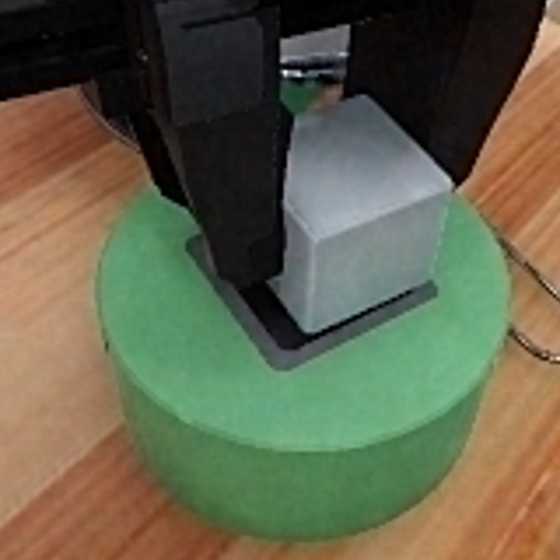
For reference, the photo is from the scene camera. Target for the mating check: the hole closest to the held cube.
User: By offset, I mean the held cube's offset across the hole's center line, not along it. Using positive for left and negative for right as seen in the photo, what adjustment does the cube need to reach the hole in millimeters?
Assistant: +3.3 mm

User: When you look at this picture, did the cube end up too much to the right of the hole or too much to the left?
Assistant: right
